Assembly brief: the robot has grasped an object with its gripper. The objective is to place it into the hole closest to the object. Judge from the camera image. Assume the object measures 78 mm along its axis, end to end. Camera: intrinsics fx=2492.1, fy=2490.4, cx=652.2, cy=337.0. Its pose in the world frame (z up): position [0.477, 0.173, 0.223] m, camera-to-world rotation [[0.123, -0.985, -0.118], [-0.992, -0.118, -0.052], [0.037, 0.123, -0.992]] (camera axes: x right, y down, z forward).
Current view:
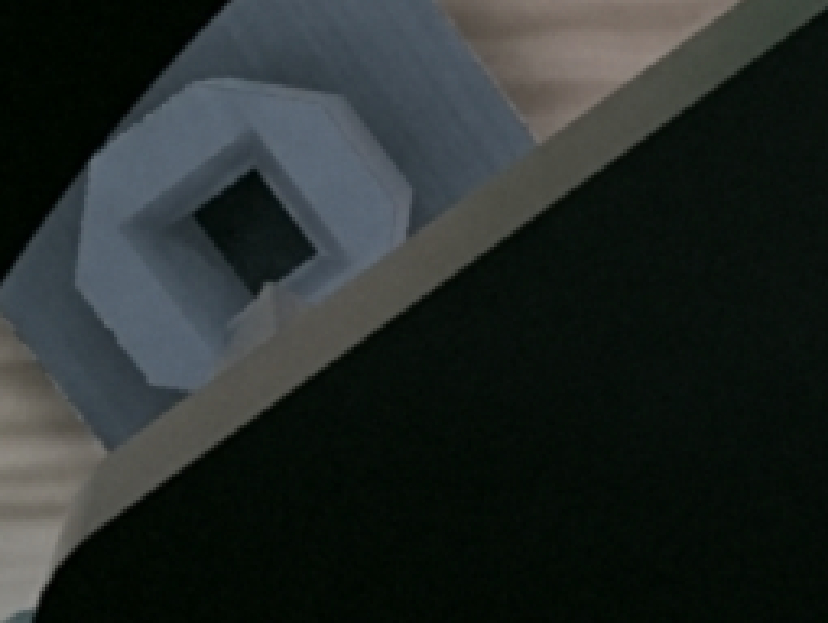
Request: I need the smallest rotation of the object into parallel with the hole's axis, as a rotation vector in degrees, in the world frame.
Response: [-10, 12, 0]
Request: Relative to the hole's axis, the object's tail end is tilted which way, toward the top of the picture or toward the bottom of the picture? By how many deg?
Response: Unclear from this view: probably between 7 degrees down and 57 degrees down. A closer look or another angle would help.
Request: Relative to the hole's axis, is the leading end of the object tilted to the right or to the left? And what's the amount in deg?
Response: Hard to tell from this view: somewhere between 37 degrees left and 13 degrees right. A closer look or another angle would help.
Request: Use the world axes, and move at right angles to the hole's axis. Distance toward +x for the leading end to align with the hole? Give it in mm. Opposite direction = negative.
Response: 3.6
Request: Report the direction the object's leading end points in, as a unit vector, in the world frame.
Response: [0.21, 0.18, -0.96]
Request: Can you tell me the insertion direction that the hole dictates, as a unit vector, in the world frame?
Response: [0.00, 0.00, -1.00]
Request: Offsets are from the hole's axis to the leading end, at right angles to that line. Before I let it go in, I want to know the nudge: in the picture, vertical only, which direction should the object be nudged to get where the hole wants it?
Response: Up
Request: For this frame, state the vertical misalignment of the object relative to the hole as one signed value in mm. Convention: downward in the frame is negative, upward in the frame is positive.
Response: -4.4 mm
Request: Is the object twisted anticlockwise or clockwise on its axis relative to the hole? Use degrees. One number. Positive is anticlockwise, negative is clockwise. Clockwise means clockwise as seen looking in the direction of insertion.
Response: 22
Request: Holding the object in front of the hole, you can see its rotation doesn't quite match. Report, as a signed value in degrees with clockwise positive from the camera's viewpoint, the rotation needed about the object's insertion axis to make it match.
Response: +22 degrees
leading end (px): (286, 342)
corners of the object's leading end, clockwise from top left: (268, 274), (359, 324), (304, 408), (213, 360)
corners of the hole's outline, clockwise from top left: (126, 228), (251, 136), (344, 261), (220, 352)
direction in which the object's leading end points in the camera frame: [-0.19, -0.35, 0.92]
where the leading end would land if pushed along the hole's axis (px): (322, 301)
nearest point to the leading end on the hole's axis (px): (186, 277)
